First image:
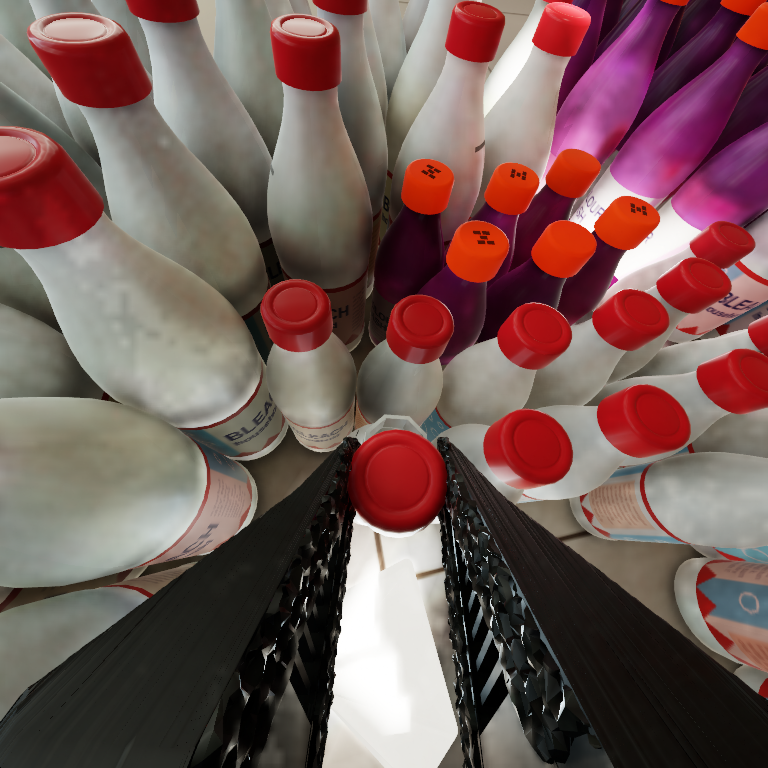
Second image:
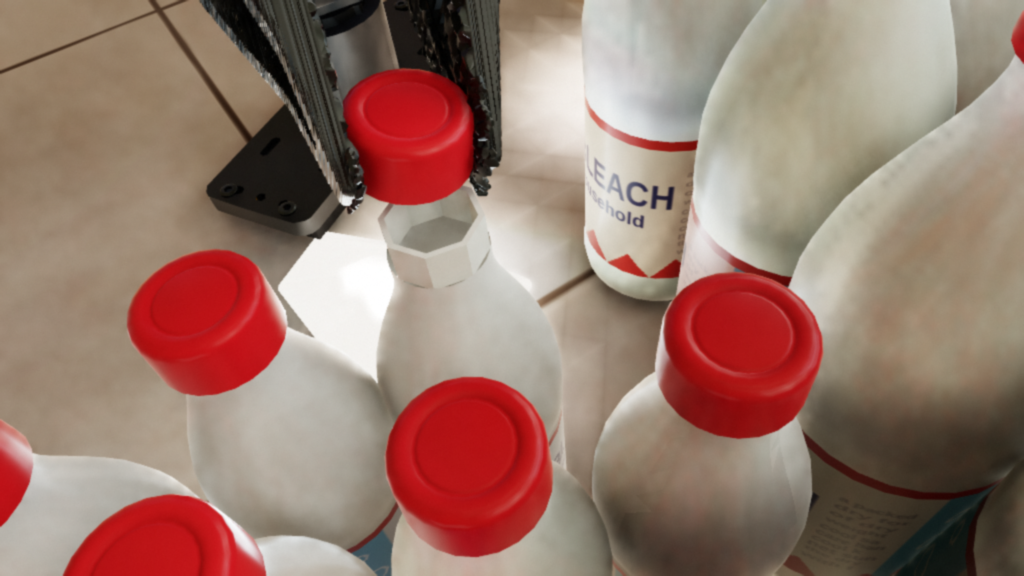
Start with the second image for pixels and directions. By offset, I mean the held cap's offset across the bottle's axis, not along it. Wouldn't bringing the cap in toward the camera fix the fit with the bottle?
Yes
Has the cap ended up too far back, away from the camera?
Yes
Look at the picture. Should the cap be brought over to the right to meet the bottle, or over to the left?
right
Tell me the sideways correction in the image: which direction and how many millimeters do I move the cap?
Right, 1.3 mm
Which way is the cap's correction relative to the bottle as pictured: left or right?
Right
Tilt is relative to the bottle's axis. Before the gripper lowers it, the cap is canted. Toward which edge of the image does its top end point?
Right
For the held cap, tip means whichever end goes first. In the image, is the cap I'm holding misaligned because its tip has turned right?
No
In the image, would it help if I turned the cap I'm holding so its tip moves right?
Yes
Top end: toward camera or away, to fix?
away
